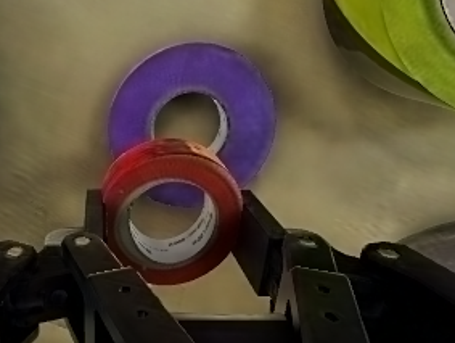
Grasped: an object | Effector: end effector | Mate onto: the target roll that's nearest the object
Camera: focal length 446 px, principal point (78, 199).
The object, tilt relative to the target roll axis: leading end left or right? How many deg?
Left, 6 deg

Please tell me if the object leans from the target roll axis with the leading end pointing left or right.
Left

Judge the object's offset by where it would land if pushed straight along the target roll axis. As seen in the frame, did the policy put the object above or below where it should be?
Below

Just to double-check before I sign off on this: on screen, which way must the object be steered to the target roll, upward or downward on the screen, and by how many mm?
Upward, 21.6 mm
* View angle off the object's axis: 28 deg

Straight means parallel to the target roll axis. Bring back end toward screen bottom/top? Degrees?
Toward screen top, 7°

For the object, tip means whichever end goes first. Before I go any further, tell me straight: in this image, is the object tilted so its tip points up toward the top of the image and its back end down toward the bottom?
Yes

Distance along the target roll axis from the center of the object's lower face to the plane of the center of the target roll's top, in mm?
Unclear from nearly end-on: about 36 to 58 mm. A look from the side would settle it.
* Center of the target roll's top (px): (190, 130)
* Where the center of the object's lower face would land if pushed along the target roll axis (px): (160, 175)
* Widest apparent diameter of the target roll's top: 172 px
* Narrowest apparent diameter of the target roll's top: 161 px
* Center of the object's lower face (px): (164, 203)
